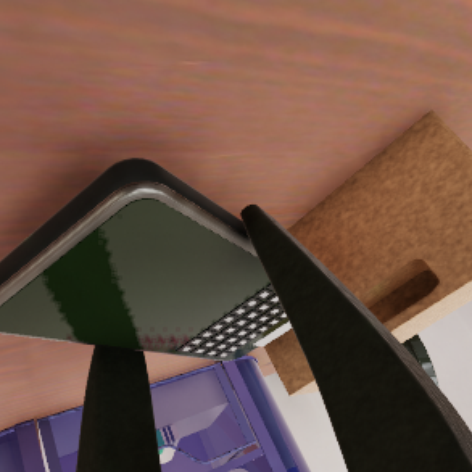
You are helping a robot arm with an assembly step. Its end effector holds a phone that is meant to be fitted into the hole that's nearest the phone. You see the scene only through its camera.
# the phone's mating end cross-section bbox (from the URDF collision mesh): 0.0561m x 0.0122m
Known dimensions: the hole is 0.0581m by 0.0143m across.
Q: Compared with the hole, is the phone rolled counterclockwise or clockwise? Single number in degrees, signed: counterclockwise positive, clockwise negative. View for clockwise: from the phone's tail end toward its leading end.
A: -3

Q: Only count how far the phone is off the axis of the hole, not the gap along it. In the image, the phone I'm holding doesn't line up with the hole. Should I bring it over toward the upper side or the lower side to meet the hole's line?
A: upper

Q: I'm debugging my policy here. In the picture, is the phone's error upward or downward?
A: Downward

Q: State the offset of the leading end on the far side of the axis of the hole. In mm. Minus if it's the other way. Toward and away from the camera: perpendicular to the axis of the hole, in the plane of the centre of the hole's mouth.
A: +31.6

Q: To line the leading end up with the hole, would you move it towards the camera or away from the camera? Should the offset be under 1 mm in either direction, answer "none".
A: towards

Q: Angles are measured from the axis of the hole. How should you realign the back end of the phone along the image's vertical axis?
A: Tilt it down

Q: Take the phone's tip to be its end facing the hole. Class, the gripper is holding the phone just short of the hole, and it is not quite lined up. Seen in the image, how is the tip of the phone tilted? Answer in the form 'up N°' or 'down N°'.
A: down 4°

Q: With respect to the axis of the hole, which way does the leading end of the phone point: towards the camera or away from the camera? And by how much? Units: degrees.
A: towards, 5 degrees

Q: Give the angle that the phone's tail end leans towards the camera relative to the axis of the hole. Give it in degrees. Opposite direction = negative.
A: -5
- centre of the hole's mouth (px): (365, 313)
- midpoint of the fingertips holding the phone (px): (186, 281)
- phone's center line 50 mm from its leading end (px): (198, 296)
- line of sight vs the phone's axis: 33 degrees
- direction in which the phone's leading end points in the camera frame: [0.58, 0.21, 0.78]
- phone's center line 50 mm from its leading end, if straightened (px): (204, 310)
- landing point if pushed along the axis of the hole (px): (290, 323)
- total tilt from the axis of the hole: 6 degrees
